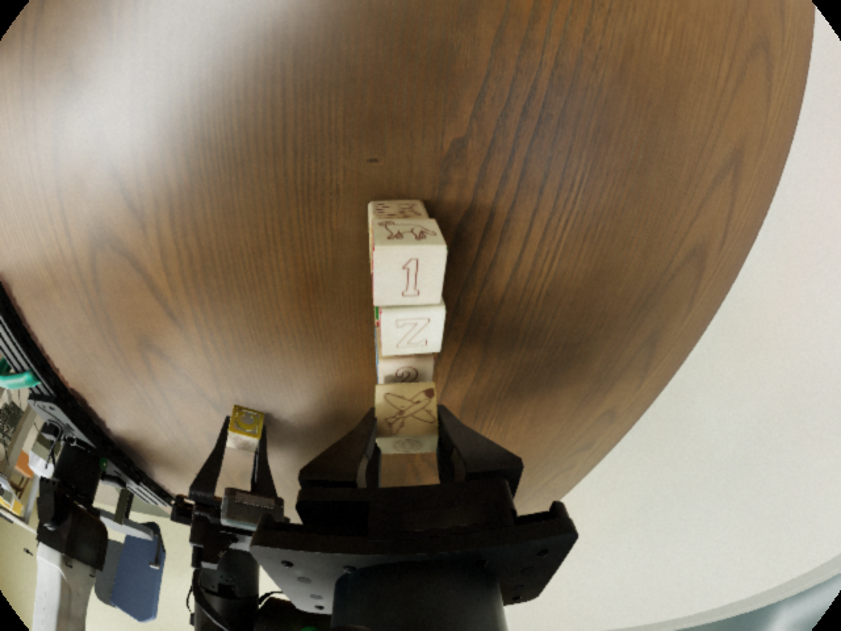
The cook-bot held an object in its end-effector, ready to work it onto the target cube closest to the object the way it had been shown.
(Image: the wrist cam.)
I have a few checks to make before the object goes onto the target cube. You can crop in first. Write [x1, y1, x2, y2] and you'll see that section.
[340, 340, 480, 480]
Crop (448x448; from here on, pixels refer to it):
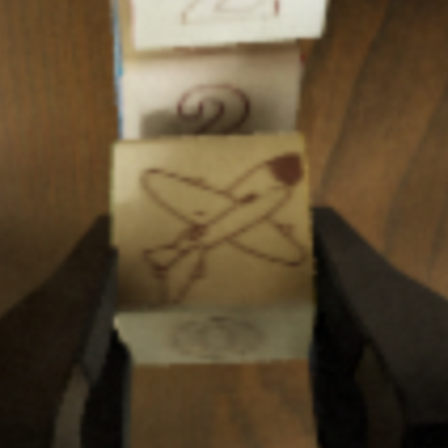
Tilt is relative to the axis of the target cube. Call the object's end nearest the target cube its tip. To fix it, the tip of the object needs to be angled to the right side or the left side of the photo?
It needs to be angled to the left side.
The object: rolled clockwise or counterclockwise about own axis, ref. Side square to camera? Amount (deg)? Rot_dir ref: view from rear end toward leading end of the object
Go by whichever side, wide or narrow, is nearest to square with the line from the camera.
counterclockwise, 1.7°
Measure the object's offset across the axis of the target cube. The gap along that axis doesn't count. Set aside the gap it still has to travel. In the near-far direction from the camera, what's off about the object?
It's too far from the camera.
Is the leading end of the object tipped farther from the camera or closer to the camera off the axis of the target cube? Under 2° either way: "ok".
closer
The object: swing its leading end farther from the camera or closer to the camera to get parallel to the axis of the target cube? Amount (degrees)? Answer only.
farther, 9.7°
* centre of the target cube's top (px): [210, 127]
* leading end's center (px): [212, 173]
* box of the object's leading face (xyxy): [113, 127, 303, 211]
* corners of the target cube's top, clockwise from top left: [119, 74], [306, 63], [290, 171], [123, 183]
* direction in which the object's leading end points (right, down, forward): [-0.04, -0.77, 0.64]
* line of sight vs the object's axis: 63.4°
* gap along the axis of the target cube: 5 mm
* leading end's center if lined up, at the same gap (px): [214, 150]
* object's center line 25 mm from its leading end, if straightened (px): [231, 298]
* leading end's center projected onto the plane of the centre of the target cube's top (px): [208, 149]
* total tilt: 11.6°
